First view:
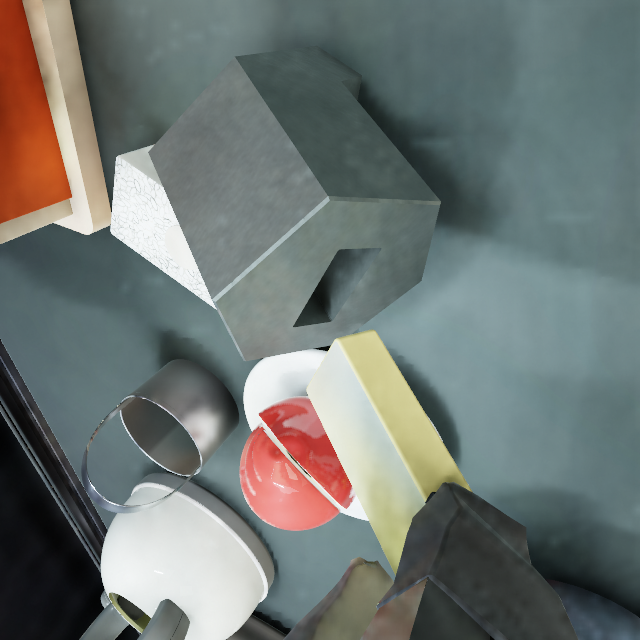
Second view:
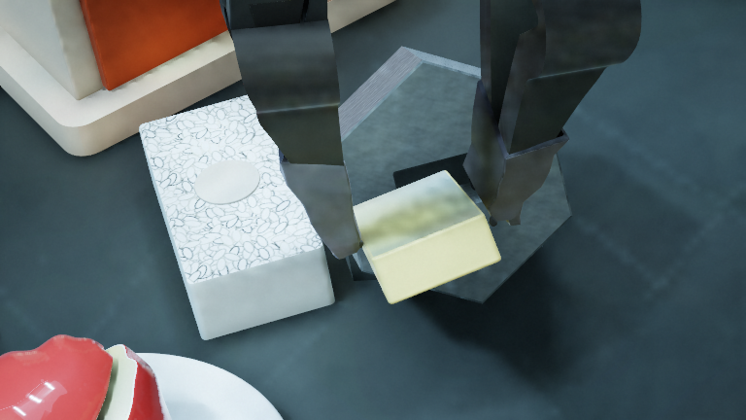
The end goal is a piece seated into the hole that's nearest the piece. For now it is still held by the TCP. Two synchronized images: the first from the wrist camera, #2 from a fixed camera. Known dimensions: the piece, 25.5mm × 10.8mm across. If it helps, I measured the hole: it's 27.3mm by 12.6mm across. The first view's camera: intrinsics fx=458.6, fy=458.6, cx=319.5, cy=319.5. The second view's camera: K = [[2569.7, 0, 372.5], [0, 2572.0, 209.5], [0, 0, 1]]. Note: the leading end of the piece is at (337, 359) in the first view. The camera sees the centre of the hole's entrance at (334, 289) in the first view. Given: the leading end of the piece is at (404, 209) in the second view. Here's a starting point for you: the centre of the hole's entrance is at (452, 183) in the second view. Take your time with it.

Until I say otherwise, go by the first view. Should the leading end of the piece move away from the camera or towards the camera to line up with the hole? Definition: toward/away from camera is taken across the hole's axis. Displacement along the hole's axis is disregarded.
towards
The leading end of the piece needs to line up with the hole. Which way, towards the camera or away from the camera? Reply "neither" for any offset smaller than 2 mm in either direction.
towards
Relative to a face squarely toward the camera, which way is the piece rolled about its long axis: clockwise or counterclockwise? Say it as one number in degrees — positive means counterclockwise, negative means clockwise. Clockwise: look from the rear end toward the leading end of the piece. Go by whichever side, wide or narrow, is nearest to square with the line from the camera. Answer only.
-32
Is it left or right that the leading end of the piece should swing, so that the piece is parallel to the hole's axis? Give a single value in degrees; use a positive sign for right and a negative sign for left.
-1
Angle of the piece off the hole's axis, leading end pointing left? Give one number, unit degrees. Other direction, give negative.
-1
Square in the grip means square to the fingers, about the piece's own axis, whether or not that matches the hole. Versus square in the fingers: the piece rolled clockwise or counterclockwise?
counterclockwise
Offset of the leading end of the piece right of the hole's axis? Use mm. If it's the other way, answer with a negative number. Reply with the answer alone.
-8.0
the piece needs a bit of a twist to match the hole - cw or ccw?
cw
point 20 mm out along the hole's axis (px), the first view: (376, 358)
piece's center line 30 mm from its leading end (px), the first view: (397, 472)
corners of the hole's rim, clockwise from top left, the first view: (338, 249), (382, 247), (332, 321), (292, 327)
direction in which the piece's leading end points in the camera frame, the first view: [-0.43, -0.79, 0.44]
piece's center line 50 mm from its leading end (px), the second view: (424, 240)
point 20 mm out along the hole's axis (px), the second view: (463, 193)
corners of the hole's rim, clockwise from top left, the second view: (392, 172), (500, 144), (512, 193), (404, 222)
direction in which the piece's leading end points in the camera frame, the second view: [-0.08, -0.14, 0.99]
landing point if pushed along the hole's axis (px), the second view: (399, 203)
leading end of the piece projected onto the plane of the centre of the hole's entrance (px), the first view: (317, 323)
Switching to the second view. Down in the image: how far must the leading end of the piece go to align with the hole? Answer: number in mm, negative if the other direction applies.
-4.8
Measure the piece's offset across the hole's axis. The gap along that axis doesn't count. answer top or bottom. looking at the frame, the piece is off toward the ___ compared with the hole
bottom
